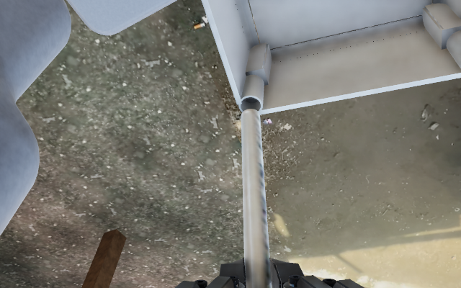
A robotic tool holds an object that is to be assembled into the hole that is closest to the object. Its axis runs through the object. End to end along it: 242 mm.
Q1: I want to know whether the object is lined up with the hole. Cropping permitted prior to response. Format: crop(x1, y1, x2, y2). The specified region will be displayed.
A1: crop(210, 80, 310, 180)
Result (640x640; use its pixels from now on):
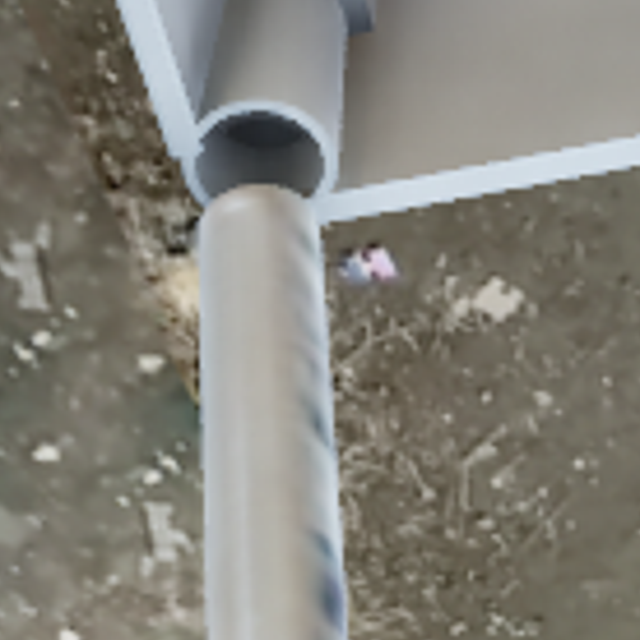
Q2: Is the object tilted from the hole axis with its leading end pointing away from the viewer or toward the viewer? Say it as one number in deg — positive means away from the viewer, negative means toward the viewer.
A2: -7
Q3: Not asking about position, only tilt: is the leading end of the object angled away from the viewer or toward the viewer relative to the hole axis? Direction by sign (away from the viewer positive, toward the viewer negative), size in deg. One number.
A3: -7
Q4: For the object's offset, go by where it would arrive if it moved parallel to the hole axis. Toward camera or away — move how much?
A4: 7 mm toward the camera.
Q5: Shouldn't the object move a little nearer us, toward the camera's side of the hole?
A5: Yes
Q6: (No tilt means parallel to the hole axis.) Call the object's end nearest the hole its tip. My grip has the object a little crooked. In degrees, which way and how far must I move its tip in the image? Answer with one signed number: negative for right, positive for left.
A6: -6°
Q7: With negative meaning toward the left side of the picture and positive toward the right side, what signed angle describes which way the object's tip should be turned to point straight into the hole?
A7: +6°
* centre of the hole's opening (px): [259, 165]
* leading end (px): [258, 227]
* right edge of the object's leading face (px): [319, 229]
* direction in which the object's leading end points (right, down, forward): [0.00, -0.74, 0.68]
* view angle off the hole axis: 35°
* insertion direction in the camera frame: [0.09, -0.64, 0.76]
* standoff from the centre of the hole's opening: 3 mm
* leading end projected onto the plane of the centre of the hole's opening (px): [260, 211]
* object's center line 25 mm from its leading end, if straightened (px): [245, 360]
